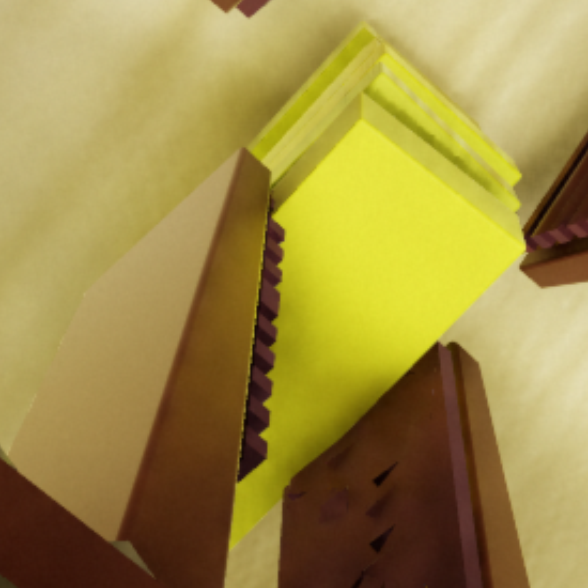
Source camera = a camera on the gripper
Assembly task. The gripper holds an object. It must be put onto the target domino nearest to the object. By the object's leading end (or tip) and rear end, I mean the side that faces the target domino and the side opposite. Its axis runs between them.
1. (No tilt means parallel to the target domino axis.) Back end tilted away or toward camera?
away

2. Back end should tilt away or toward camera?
toward

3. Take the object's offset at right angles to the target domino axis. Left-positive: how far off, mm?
0.8 mm

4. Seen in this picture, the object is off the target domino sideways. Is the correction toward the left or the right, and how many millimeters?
Toward the right, 0.8 mm

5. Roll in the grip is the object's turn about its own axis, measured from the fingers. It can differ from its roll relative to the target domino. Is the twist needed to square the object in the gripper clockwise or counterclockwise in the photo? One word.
clockwise

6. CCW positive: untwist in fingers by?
-6°

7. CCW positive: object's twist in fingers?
+6°

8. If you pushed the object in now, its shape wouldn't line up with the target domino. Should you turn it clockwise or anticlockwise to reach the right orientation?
Turn it clockwise.
